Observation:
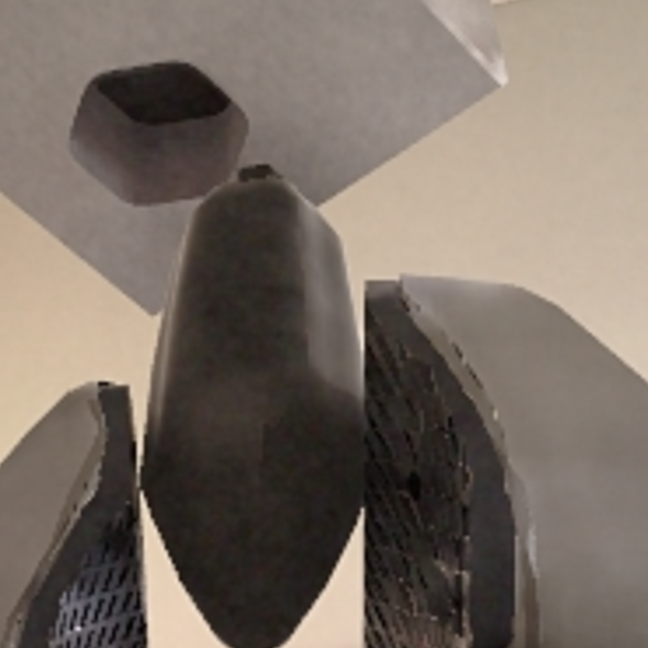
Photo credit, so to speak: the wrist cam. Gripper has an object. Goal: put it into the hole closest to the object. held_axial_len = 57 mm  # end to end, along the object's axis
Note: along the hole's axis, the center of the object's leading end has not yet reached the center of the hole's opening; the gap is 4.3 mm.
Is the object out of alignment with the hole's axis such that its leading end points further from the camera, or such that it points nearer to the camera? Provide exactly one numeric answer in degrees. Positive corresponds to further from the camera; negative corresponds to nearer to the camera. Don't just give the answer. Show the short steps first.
Leading end at (258, 185)
50 mm back along its center line: (254, 569)
If it were straight, that would be at (250, 575)
The difference has a component of 6.3 px nearer to the camera
At about 8.22 px/mm, that's 6.3 / 8.22 = 0.8 mm
Its back end leans asin(0.8 / 50) = 1° that way, so its leading end points further from the camera
=> +1
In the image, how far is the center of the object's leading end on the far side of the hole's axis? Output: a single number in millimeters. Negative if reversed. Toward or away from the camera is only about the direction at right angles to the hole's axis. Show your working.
Leading end at (258, 185), hole at (157, 136)
Gap along the axis ≈ 4.3 mm
Pushed straight in, it lands at (258, 160)
Its miss has a component of 17.9 px further from the camera
Scale that way ≈ 7.65 px/mm
Offset = 17.9 / 7.65 = 2.3 mm
=> +2.3
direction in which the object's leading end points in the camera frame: [0.04, -0.60, 0.80]
